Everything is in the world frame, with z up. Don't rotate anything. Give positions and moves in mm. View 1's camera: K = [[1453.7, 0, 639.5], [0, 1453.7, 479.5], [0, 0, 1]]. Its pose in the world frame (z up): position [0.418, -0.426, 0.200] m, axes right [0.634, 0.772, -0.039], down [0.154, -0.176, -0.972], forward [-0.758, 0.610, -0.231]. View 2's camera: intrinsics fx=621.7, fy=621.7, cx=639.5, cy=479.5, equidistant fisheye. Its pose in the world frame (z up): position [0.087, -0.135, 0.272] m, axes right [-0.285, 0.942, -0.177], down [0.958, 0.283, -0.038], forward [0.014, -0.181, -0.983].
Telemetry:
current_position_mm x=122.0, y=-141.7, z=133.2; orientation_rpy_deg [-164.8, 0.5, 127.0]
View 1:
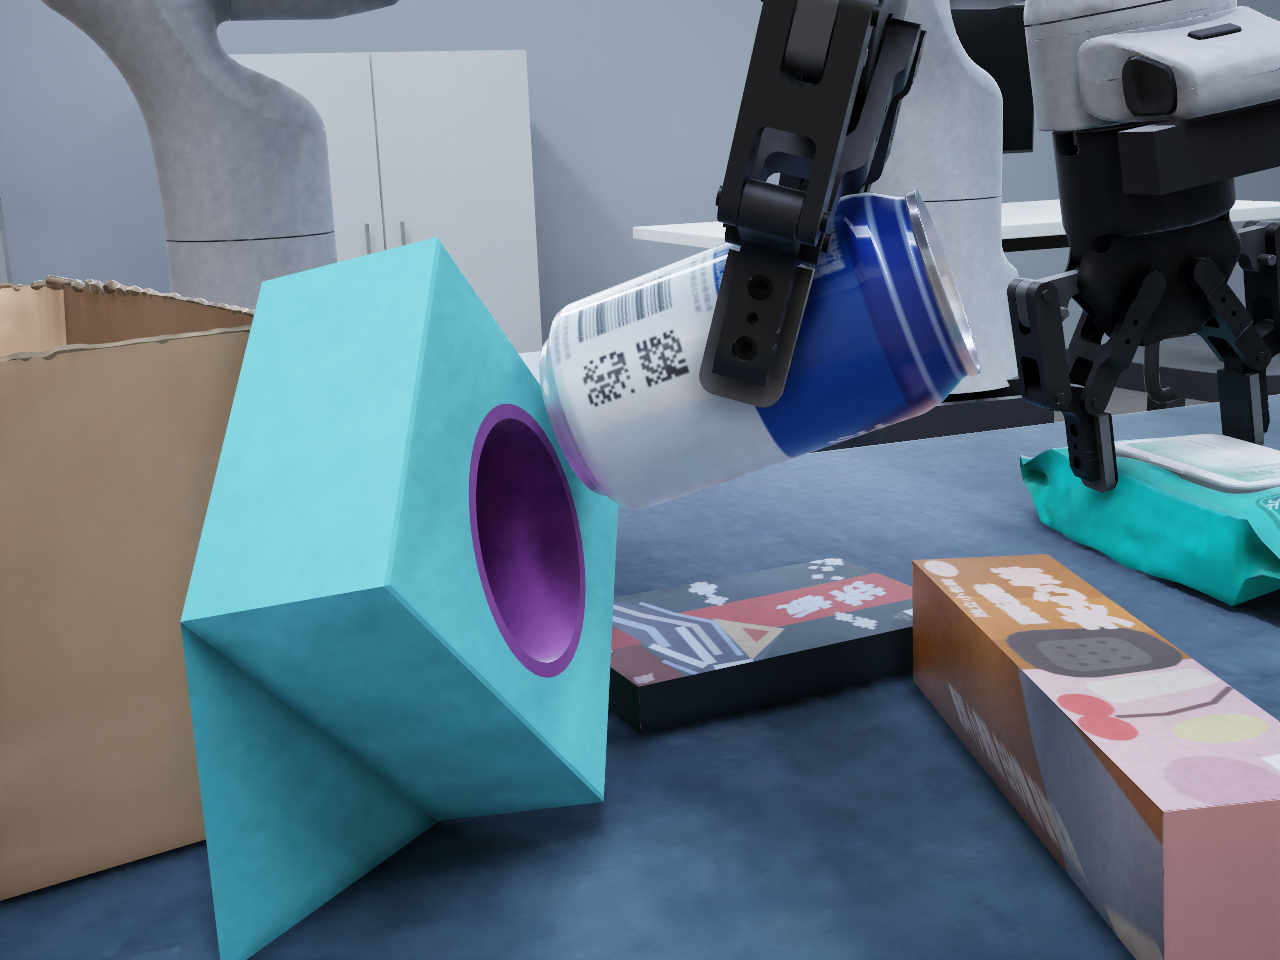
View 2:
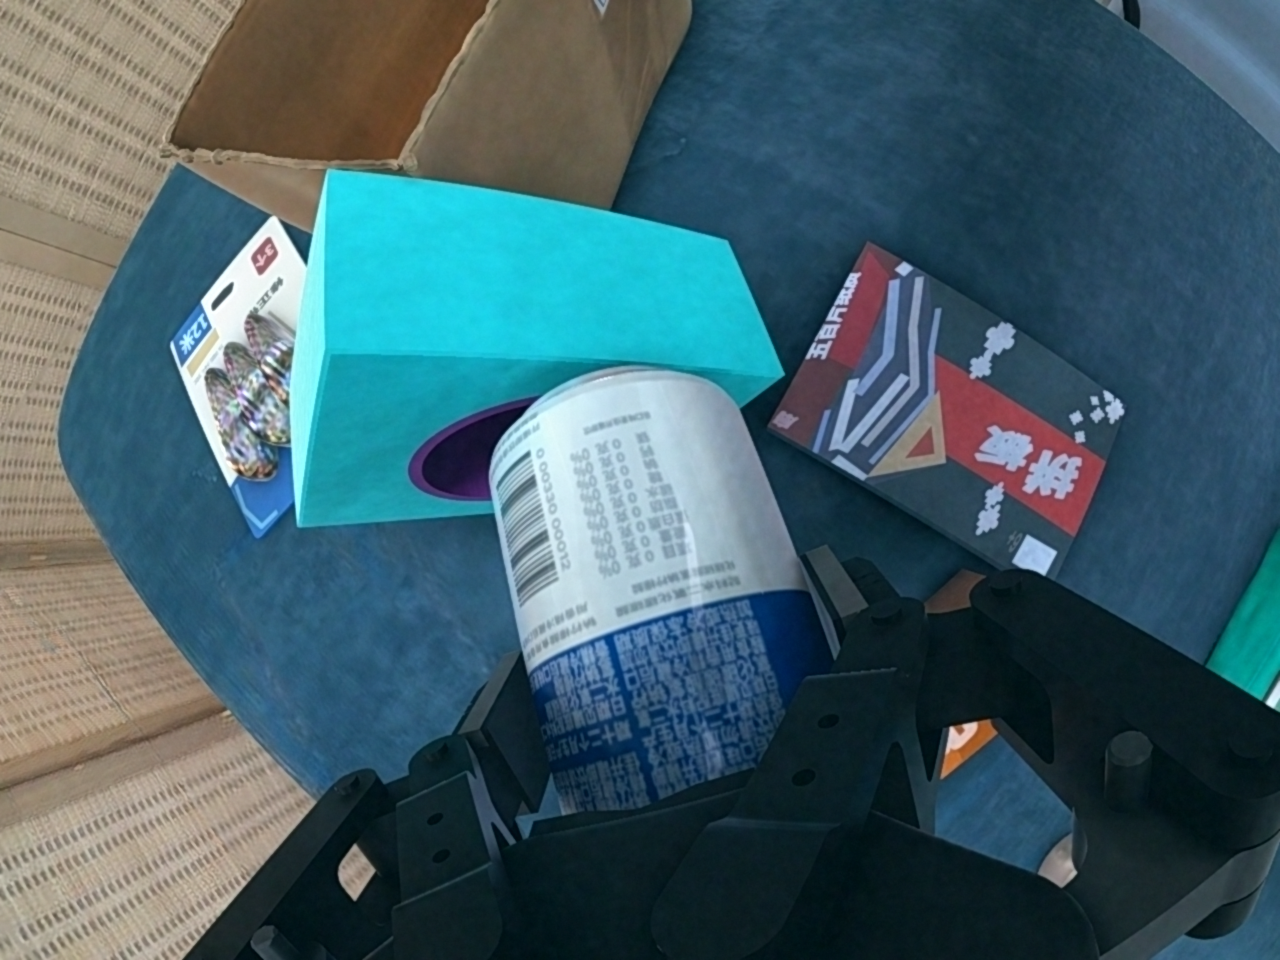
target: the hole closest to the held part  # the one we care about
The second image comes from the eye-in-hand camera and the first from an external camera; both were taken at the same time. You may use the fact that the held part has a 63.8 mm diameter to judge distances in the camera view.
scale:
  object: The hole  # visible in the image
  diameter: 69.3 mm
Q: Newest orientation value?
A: [-164.8, 0.5, 127.0]
